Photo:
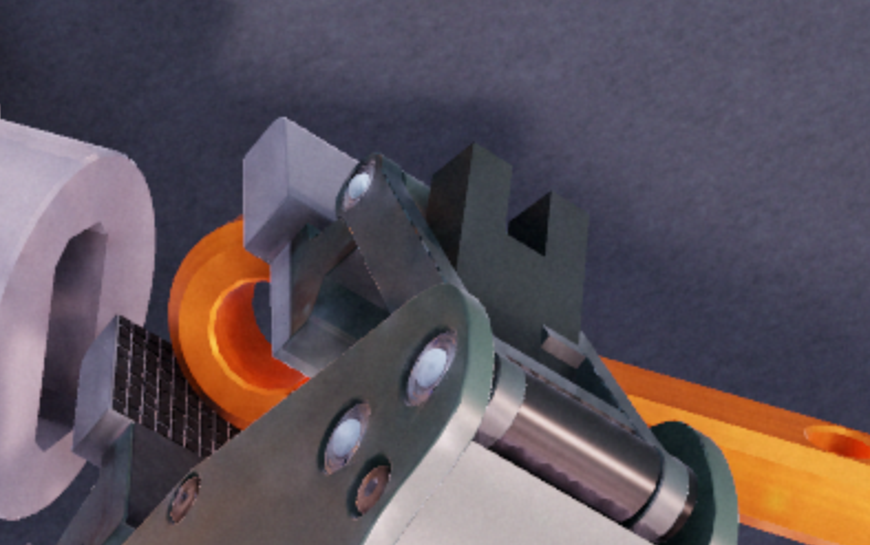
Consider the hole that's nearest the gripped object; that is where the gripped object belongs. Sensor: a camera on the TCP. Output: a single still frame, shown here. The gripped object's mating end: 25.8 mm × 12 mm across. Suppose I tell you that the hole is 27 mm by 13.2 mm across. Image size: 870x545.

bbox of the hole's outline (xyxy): [36, 220, 106, 452]
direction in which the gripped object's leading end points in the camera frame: [-0.88, -0.25, 0.41]

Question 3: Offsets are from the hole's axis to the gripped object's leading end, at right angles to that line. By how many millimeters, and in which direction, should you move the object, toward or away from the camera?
4.3 mm toward the camera
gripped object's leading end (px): (182, 291)

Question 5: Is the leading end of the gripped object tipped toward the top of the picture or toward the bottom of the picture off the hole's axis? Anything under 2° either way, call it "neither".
neither
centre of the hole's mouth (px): (71, 337)

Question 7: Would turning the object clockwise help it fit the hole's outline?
No.

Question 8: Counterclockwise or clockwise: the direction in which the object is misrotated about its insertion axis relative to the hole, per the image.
clockwise
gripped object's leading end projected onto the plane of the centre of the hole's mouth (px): (107, 268)
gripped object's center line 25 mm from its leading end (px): (384, 351)
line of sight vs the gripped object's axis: 69°
